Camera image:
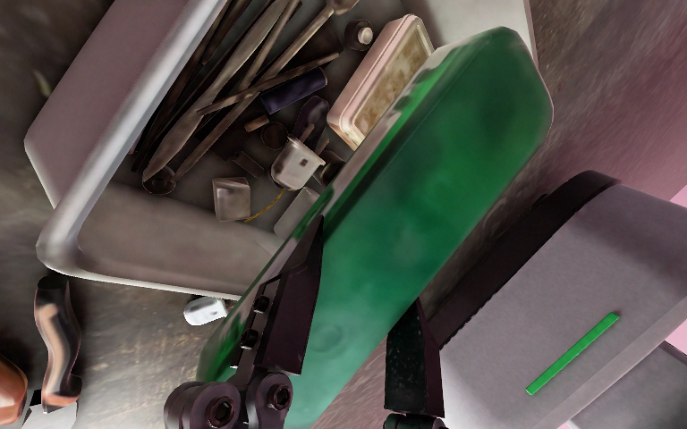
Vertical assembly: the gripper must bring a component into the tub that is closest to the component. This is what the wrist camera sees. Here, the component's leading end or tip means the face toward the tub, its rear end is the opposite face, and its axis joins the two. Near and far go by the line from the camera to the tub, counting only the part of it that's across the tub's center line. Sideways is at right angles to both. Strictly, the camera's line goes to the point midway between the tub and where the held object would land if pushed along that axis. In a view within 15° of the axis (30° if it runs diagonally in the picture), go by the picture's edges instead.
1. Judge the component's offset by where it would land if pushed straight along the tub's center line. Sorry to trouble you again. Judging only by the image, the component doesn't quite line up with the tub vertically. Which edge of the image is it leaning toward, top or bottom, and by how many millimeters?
Bottom, 37.8 mm
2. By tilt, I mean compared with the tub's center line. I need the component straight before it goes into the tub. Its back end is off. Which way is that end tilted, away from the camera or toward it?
Toward the camera.
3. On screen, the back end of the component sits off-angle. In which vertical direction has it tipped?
Up
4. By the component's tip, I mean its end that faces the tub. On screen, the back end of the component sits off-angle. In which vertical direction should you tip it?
Down
